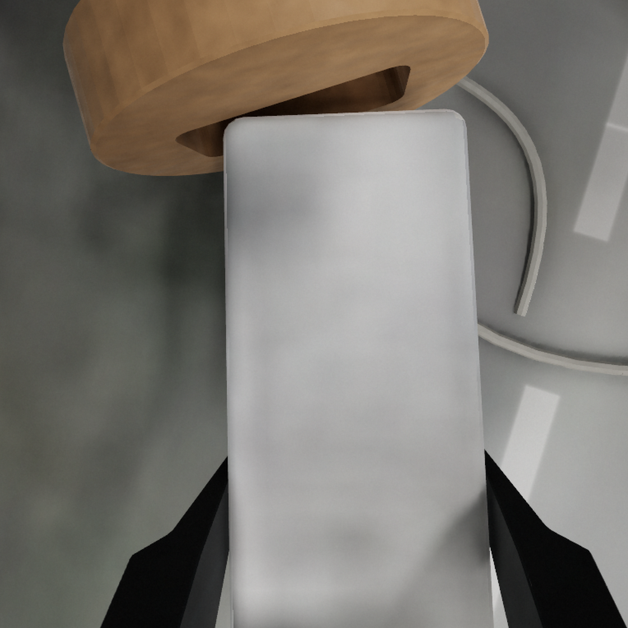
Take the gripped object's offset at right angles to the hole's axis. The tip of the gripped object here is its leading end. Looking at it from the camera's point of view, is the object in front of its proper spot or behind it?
front
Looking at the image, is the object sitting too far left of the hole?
No
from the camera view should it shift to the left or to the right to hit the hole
to the left
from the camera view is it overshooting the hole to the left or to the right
to the right
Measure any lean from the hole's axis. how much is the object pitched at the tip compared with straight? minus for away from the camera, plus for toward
-3°
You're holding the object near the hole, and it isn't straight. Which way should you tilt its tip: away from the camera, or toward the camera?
toward
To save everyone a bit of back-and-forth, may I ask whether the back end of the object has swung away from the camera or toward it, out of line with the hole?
Toward
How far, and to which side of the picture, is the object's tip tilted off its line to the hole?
15° to the right
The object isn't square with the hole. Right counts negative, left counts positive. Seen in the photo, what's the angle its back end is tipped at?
15°
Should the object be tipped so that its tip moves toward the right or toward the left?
Its tip should move toward the left.
